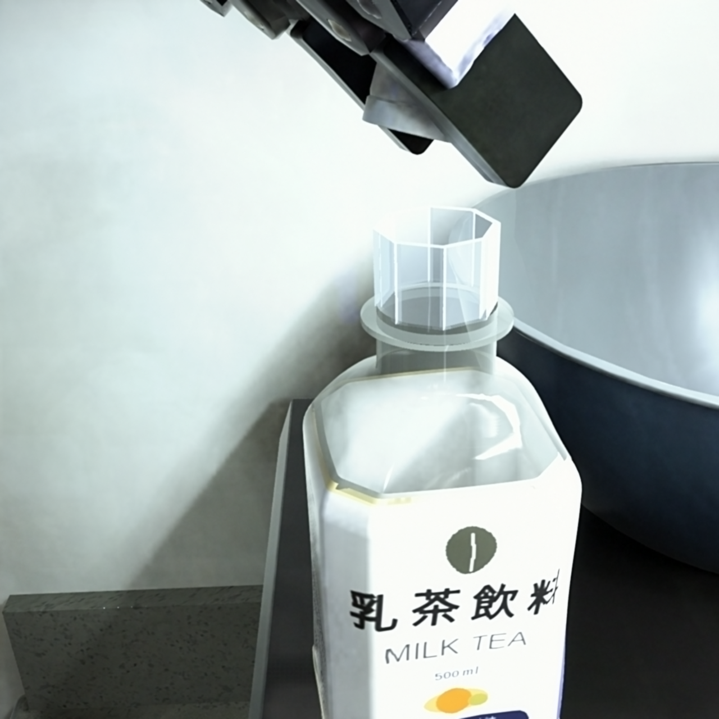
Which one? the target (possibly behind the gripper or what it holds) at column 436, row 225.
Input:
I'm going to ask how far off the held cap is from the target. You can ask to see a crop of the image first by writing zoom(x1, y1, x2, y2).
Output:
zoom(340, 70, 550, 280)
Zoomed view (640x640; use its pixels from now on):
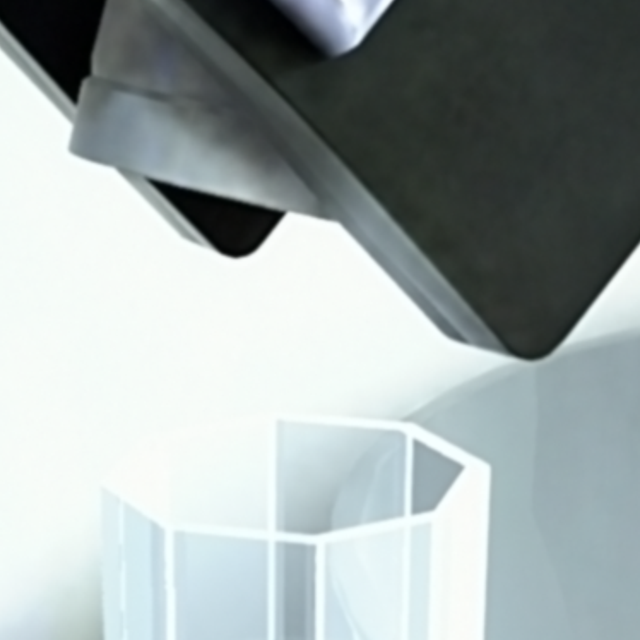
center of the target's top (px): (295, 473)
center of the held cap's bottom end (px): (303, 206)
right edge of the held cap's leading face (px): (542, 260)
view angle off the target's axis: 70.5 degrees
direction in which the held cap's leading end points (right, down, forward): [-0.21, 0.93, 0.29]
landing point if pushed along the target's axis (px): (299, 474)

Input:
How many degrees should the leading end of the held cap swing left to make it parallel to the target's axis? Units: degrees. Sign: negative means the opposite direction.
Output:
-12.7

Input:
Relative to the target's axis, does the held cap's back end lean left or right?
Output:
right

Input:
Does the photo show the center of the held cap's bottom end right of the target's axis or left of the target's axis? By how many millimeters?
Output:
0 mm

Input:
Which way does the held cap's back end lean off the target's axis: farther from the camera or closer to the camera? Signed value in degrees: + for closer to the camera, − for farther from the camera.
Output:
-11.5
